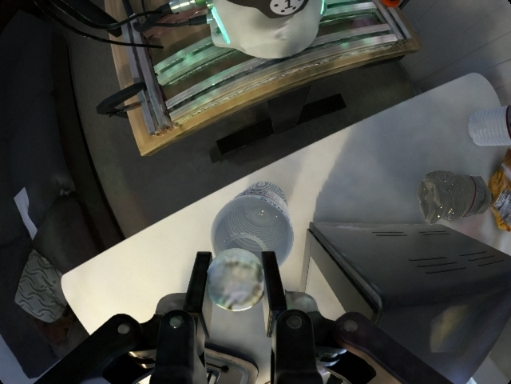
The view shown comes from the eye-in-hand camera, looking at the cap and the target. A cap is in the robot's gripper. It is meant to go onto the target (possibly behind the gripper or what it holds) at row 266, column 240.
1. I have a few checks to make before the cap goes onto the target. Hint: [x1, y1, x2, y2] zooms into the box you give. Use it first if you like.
[180, 230, 280, 330]
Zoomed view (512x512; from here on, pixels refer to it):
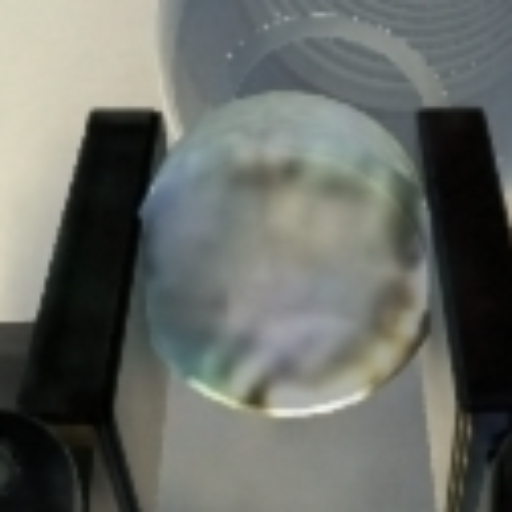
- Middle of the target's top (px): (308, 186)
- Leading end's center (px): (287, 228)
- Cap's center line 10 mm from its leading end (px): (285, 268)
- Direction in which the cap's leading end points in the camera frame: [-0.07, 0.02, 1.00]
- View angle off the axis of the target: 29°
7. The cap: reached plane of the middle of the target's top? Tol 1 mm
No
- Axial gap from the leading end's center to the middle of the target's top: 13.4 mm
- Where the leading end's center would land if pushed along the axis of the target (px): (311, 167)
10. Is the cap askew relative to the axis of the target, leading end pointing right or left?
Left
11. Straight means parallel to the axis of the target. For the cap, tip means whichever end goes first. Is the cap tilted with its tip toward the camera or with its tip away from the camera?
It's tilted 11° with its tip away from the camera.
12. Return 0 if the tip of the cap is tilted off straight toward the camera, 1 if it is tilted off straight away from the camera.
1
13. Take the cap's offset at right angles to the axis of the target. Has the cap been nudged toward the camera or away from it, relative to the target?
Toward it
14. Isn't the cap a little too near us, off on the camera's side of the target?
Yes
